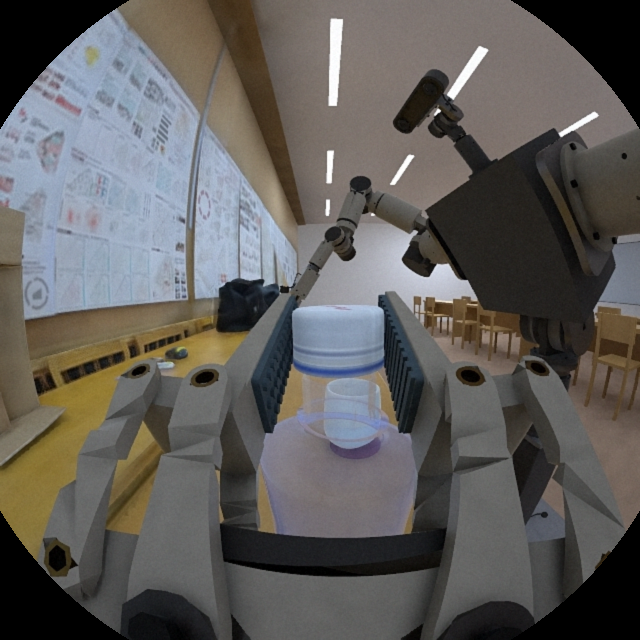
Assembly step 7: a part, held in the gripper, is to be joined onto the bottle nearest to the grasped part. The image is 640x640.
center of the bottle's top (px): (338, 373)
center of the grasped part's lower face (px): (338, 363)
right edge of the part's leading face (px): (383, 362)
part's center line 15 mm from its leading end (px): (338, 323)
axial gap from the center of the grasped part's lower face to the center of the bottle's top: 3.5 mm
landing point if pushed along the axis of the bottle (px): (338, 372)

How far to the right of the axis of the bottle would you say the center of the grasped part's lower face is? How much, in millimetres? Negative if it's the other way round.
0.1

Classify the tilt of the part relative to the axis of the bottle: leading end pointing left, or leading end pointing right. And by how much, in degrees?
0°
